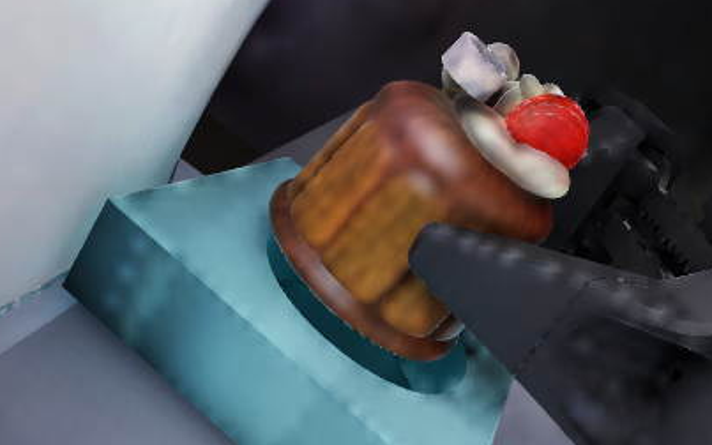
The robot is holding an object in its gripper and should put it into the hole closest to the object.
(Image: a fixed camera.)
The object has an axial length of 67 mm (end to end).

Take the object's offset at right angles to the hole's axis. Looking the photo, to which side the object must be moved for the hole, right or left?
Right

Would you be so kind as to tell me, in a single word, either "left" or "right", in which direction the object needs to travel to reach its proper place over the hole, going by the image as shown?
right

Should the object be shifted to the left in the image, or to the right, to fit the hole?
It should be shifted to the right.

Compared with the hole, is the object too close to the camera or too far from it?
Too far

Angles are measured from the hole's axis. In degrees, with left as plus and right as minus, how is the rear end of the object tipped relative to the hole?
-4.5°

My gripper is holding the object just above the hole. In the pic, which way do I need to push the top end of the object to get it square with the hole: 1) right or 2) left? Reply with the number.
2
